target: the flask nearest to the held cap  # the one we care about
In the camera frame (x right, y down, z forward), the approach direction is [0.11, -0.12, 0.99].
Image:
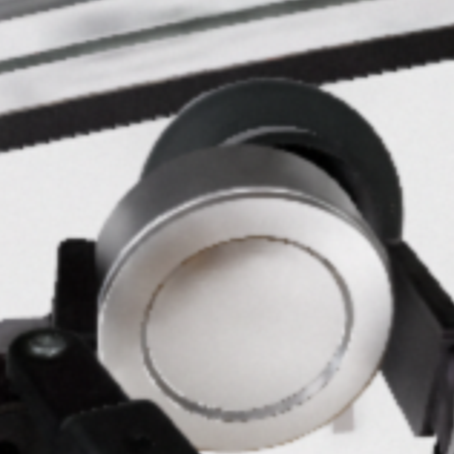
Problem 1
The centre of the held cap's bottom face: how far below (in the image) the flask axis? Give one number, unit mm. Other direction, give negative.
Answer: 4.4
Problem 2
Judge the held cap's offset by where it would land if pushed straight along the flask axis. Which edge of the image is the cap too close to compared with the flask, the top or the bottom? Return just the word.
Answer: bottom
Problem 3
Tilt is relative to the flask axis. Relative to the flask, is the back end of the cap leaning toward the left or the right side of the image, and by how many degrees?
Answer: Toward the right side, 7 degrees
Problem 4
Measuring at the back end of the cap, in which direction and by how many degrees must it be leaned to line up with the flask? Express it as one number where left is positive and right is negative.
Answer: +7°
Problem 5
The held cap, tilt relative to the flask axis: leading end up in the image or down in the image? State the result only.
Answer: Up
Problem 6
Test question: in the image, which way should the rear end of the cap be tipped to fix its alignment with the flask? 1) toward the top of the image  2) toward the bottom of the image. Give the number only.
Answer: 1
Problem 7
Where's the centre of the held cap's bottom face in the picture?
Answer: (231, 276)
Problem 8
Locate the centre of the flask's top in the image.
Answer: (287, 244)
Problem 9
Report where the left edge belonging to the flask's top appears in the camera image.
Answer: (173, 242)
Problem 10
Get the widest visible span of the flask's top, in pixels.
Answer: 225
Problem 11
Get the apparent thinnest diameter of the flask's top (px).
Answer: 218
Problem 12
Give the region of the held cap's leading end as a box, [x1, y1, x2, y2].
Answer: [90, 143, 366, 392]
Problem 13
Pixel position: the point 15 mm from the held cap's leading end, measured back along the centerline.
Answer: (242, 315)
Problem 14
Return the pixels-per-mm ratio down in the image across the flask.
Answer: 4.6
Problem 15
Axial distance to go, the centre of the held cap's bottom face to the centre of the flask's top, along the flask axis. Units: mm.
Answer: Can't tell exactly from nearly end-on: roughly 1 to 21 mm. A look from the side would settle it.
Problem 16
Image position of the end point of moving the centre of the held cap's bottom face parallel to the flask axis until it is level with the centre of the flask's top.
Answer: (228, 264)
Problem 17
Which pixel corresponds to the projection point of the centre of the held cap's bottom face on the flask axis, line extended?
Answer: (294, 255)
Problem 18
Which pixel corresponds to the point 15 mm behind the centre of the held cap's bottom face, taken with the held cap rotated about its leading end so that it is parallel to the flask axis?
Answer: (234, 293)
